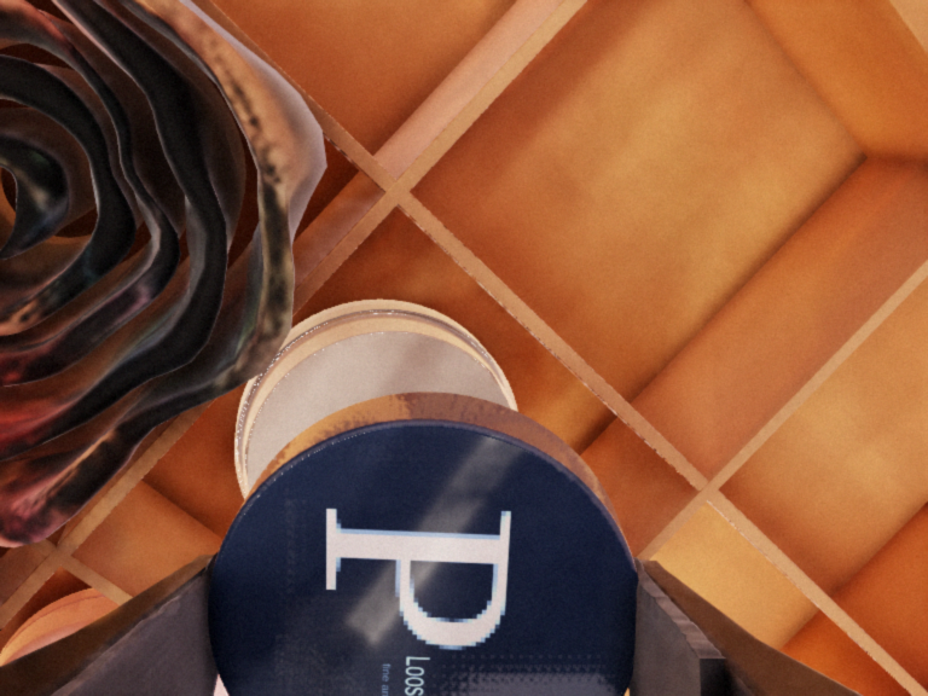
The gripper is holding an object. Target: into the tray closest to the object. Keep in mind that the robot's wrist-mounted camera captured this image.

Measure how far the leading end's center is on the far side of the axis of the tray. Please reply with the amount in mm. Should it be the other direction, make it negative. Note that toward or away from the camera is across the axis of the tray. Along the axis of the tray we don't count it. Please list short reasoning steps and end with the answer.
Leading end at [428, 581], tray at [405, 522]
Gap along the axis ≈ 19.3 mm
Pushed straight in, it lands at [411, 527]
Its miss has a component of 7.3 px further from the camera
Scale that way ≈ 4.98 px/mm
Offset = 7.3 / 4.98 = 1.5 mm
Answer: +1.5
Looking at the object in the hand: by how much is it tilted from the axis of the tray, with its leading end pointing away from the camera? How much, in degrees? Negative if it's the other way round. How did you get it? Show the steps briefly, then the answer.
Leading end at [428, 581]
10 mm back along its center line: [426, 613]
If it were straight, that would be at [439, 614]
The difference has a component of 4.6 px nearer to the camera
At about 5.76 px/mm, that's 4.6 / 5.76 = 0.8 mm
Its back end leans asin(0.8 / 10) = 5° that way, so its leading end points further from the camera
Answer: +5
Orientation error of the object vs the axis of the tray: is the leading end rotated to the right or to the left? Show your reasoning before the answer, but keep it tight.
Leading end at [428, 581]
10 mm back along its center line: [426, 613]
If it were straight, that would be at [439, 614]
The difference has a component of 12.9 px to the left
At about 6.68 px/mm, that's 12.9 / 6.68 = 1.9 mm
Its back end leans asin(1.9 / 10) = 11° that way, so its leading end points to the right
Answer: Right
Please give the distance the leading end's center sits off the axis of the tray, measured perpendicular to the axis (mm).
1.6 mm
